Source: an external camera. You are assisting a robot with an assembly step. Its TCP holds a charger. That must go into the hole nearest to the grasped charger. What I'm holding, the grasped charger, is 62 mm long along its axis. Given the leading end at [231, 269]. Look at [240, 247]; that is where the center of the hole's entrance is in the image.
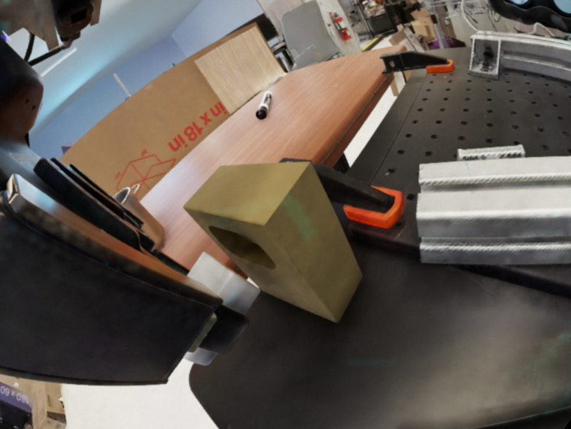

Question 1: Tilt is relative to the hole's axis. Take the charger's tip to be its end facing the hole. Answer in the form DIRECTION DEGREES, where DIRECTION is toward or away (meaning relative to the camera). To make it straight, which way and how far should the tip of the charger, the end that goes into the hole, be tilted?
away 11

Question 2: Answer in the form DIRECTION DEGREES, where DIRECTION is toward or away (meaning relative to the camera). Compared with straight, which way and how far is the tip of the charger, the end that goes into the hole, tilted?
toward 11

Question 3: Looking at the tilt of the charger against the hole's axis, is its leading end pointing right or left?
Left

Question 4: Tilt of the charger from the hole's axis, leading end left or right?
Left

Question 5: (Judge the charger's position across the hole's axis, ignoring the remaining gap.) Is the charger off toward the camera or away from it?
away

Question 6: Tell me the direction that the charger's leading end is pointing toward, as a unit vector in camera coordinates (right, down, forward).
[0.55, -0.80, 0.23]

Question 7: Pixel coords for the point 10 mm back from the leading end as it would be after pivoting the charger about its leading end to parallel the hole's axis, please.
[219, 285]

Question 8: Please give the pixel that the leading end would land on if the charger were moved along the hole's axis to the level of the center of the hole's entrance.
[243, 252]

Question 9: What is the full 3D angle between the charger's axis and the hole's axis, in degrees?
11
